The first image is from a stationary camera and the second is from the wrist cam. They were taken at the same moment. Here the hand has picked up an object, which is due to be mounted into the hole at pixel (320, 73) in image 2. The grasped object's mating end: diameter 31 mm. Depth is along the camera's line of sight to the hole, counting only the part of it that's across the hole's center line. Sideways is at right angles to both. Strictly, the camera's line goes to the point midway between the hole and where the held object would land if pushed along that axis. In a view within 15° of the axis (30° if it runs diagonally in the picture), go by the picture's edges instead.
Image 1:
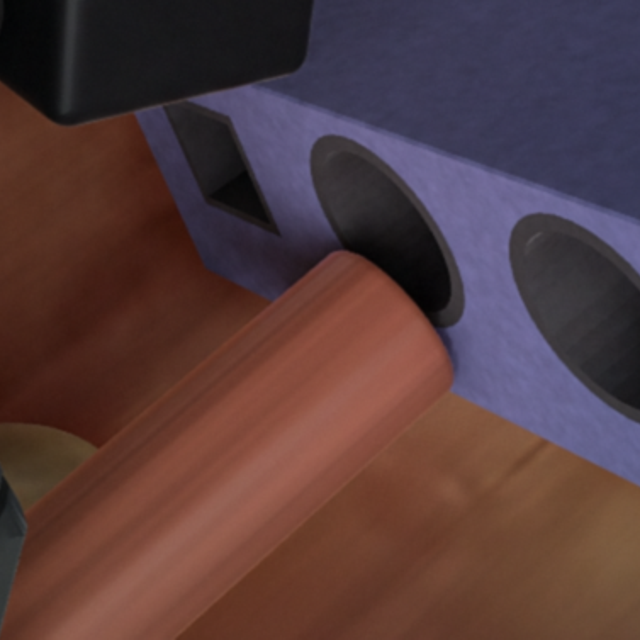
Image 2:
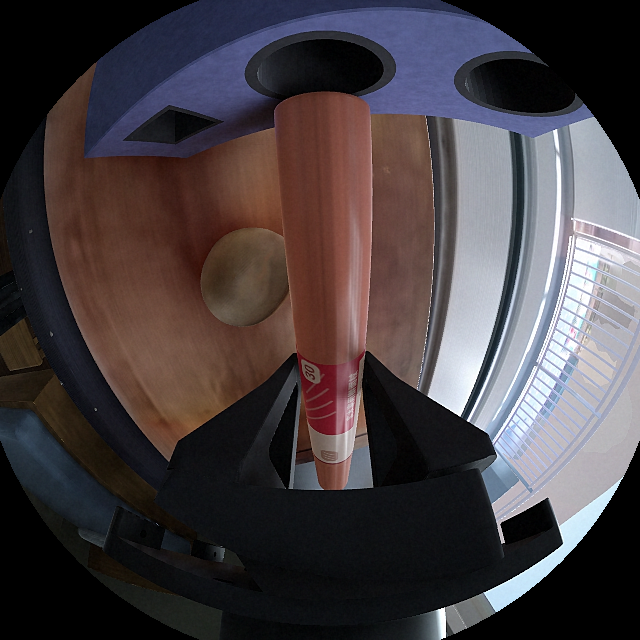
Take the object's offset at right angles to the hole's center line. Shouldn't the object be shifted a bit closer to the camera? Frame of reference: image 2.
Yes
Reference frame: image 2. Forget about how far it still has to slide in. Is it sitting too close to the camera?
No
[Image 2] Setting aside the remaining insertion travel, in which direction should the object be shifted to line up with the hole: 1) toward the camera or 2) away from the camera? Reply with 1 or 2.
1
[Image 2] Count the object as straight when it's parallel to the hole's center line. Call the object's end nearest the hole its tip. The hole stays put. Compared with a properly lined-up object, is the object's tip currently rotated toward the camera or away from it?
The tip is rotated 6° toward the camera.
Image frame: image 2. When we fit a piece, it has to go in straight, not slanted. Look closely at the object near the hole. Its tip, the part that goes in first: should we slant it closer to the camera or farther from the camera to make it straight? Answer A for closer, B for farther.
B
